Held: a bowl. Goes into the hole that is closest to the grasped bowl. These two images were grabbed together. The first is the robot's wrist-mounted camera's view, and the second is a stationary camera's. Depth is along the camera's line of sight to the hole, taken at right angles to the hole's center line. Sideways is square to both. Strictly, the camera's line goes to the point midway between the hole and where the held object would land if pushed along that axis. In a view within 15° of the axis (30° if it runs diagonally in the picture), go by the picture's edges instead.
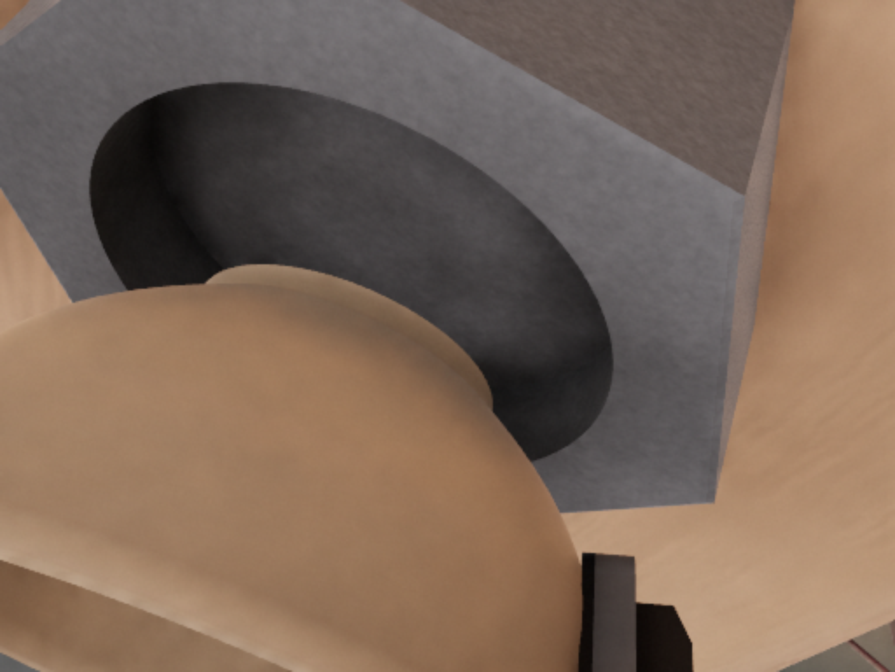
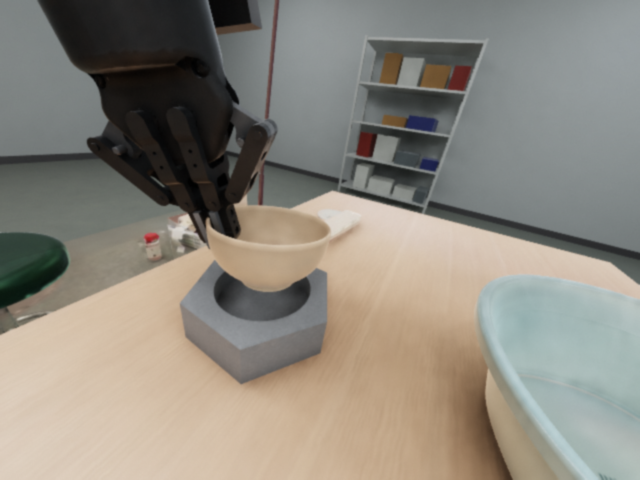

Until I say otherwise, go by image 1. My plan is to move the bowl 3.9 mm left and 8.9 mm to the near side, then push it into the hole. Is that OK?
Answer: No. Tilt the bowl's tail end 3° left and 5° to the near side, pivoting on its leading end. Then make that move, and push it straight in.
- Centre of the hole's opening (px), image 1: (342,309)
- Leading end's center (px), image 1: (344,362)
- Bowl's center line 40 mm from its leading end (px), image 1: (235,605)
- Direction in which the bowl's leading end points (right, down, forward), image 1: [0.32, -0.82, 0.48]
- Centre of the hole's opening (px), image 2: (264,285)
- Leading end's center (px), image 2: (268,276)
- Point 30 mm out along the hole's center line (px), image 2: (265,256)
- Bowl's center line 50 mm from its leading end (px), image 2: (272,224)
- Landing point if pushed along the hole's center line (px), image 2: (268,278)
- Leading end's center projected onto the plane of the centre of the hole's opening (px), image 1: (350,349)
